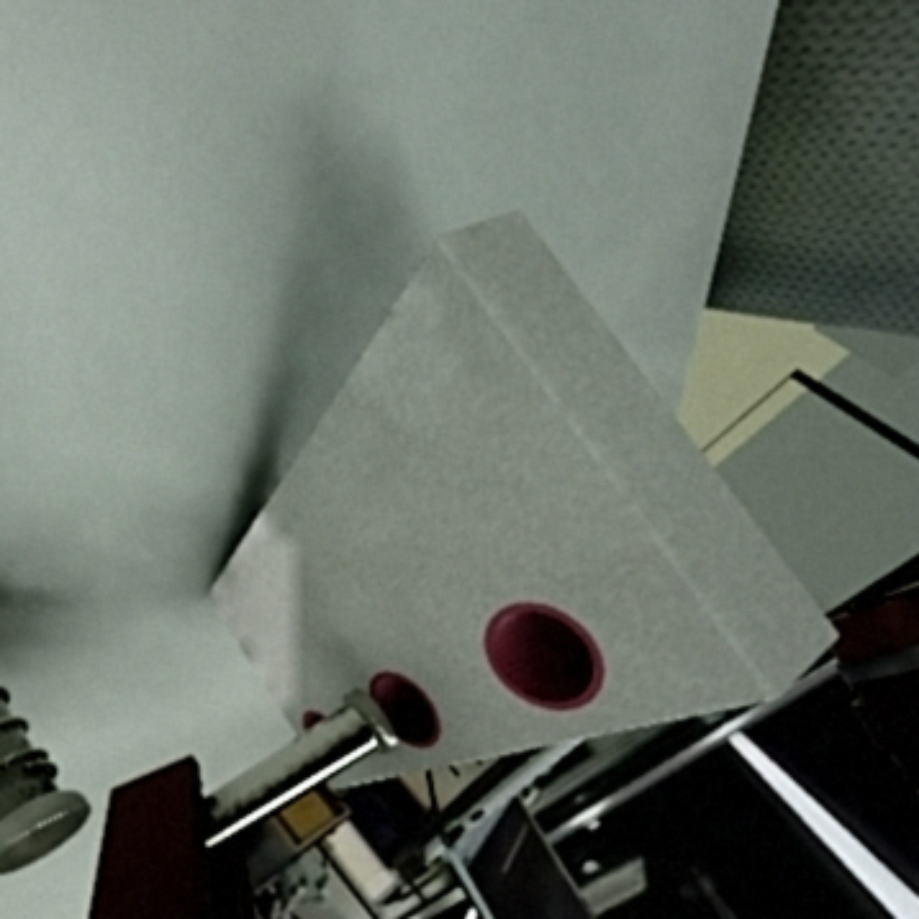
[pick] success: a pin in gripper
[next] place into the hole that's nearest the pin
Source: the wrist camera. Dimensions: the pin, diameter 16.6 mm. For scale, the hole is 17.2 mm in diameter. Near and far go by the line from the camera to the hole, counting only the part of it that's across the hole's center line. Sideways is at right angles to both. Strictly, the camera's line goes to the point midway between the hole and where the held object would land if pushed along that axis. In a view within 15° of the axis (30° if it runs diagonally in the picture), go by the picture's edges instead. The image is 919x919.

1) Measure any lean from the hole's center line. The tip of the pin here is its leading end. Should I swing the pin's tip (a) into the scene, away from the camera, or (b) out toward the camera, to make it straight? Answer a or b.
a

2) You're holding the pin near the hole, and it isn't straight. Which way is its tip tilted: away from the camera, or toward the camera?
toward

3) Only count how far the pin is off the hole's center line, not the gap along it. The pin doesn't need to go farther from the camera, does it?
Yes, it does.

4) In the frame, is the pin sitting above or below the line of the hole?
Above

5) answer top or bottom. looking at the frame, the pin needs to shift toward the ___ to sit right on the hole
bottom
